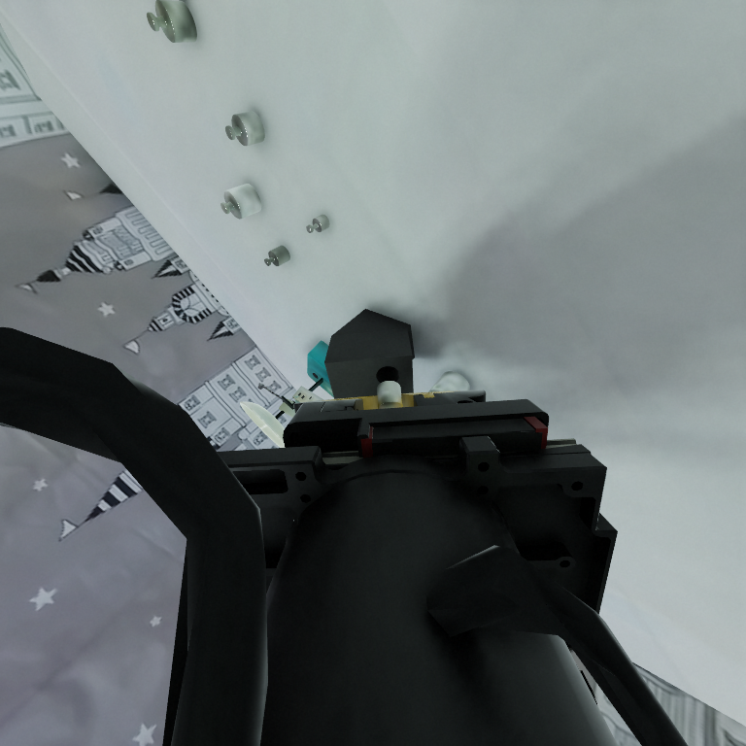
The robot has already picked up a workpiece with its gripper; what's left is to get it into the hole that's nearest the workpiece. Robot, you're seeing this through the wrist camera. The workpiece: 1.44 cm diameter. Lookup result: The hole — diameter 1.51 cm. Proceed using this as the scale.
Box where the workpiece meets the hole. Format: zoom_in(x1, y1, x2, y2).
zoom_in(340, 340, 440, 440)
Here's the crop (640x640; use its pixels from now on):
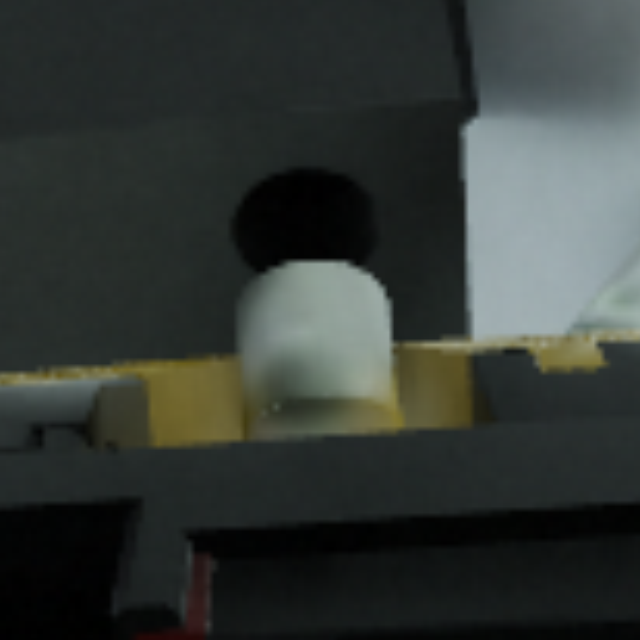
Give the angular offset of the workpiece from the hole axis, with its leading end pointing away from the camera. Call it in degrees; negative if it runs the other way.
-14
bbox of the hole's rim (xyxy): [231, 168, 380, 286]
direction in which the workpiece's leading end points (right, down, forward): [-0.03, -0.78, 0.63]
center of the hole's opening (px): (306, 229)
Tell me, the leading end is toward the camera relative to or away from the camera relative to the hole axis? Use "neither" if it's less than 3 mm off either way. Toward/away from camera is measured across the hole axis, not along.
neither
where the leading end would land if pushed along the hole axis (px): (305, 216)
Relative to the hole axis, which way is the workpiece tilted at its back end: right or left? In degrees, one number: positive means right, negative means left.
1
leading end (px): (310, 302)
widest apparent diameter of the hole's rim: 149 px
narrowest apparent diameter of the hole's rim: 117 px
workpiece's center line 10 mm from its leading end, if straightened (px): (315, 374)
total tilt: 14°
